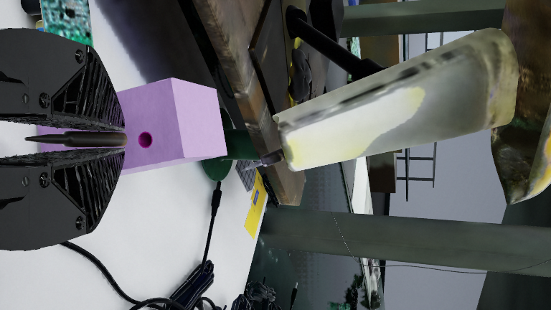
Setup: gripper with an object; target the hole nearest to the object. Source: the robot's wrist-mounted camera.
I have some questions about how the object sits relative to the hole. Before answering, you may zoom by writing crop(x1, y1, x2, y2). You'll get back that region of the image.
crop(40, 70, 180, 210)
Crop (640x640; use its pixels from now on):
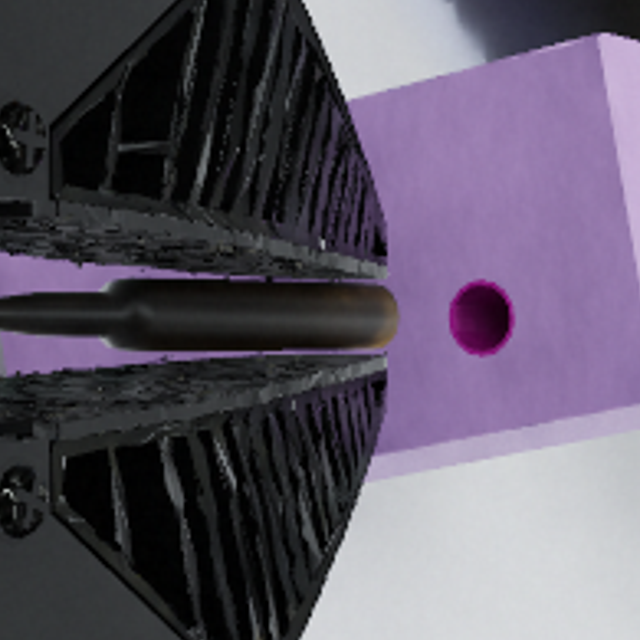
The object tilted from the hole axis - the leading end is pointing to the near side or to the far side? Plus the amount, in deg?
Near side, 13°
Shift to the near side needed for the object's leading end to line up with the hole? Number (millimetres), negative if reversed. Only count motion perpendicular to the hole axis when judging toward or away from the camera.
-2.0
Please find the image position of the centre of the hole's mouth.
x=481, y=318
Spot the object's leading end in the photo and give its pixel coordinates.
x=378, y=316
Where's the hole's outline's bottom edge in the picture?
x=481, y=351
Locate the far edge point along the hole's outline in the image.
x=452, y=317
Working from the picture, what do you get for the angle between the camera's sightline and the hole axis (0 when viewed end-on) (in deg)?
34°
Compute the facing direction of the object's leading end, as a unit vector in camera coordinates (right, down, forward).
[0.52, -0.02, 0.85]
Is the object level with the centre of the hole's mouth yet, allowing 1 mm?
No
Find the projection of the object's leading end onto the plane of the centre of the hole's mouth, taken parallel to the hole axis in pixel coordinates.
x=496, y=317
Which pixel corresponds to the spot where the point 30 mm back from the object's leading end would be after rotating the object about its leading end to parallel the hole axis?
x=157, y=313
